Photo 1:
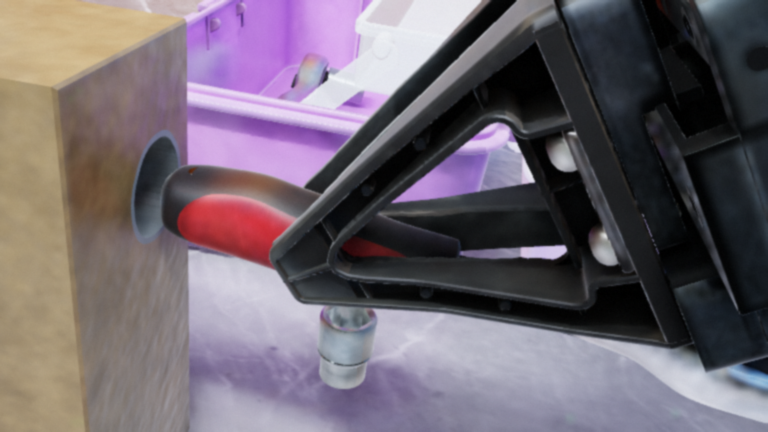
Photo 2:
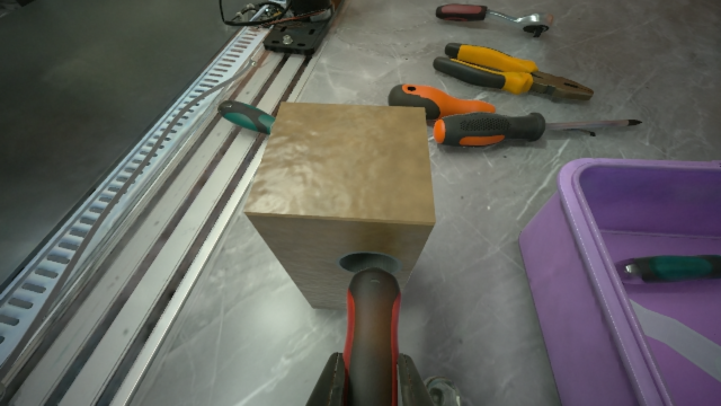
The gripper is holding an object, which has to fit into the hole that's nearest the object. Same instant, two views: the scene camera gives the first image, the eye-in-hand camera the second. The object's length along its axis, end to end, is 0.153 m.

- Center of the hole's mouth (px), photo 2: (369, 264)
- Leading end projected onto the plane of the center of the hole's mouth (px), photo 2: (375, 267)

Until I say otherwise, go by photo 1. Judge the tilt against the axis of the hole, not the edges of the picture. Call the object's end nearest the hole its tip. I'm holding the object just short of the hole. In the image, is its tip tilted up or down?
Up

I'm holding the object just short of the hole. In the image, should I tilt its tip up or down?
Down
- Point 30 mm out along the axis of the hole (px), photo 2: (364, 355)
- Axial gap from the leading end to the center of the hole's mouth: 0.9 mm
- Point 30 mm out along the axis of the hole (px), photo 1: (286, 211)

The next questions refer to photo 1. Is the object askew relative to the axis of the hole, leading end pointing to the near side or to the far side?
Near side

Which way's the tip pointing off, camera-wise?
Toward the camera.
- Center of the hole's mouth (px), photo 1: (157, 187)
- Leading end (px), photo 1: (166, 192)
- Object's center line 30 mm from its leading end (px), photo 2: (370, 359)
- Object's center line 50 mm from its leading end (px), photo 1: (374, 253)
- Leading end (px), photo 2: (375, 269)

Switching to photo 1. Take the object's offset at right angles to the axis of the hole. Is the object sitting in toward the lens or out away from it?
out

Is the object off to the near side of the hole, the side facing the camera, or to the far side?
far
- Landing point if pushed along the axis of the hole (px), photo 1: (162, 192)
